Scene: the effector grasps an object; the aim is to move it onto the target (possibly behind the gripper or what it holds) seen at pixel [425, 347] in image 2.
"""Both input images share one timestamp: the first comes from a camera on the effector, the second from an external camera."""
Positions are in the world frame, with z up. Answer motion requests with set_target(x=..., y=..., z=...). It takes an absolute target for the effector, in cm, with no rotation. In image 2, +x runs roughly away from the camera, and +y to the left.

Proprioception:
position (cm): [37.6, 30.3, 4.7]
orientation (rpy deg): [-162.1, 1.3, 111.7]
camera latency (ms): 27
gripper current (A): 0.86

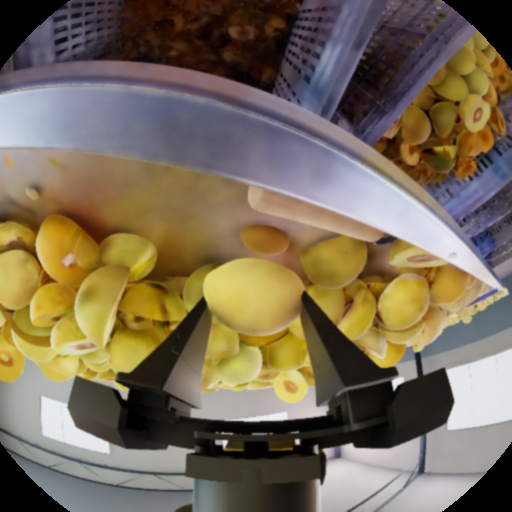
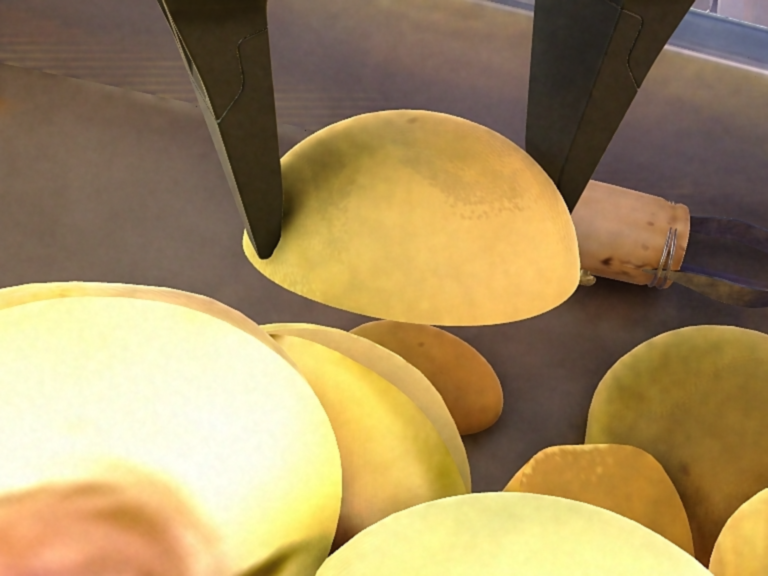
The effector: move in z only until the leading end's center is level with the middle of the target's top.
set_target(x=37.6, y=30.3, z=1.6)
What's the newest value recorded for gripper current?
0.86 A
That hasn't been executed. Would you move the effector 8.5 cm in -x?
set_target(x=29.1, y=30.3, z=4.7)
